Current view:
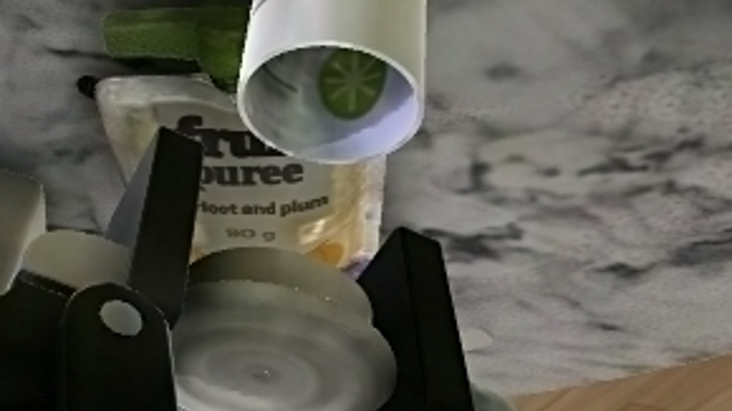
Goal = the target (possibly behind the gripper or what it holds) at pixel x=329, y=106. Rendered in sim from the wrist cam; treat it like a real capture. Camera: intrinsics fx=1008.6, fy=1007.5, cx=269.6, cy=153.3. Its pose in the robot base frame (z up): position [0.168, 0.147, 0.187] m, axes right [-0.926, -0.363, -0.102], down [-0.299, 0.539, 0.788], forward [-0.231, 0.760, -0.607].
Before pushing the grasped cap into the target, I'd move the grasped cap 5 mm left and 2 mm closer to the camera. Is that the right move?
Not yet. That move goes the wrong way. Swing the grasped cap's tail end 3° right and 4° farther from the camera, pivoting on its leading end. Move the grasped cap 5 mm right and 2 mm closer to the camera. Then slide it straight in.

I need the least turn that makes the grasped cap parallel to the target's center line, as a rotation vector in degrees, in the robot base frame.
[-2, -4, 0]

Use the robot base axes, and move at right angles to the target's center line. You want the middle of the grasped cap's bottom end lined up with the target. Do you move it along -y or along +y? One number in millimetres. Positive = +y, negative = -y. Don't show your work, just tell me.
-4

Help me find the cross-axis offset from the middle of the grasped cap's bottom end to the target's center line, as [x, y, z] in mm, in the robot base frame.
[-4.3, -3.7, 0.0]

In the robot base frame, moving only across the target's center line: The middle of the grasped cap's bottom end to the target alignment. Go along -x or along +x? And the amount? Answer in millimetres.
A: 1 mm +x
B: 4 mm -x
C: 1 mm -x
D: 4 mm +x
B
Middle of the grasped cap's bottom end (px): [273, 305]
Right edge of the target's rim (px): [418, 115]
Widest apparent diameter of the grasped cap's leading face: 197 px
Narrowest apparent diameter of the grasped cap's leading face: 106 px
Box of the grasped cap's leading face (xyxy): [177, 247, 372, 357]
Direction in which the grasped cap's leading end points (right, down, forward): [0.15, -0.74, 0.65]
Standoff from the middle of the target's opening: 36 mm
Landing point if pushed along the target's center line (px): [295, 111]
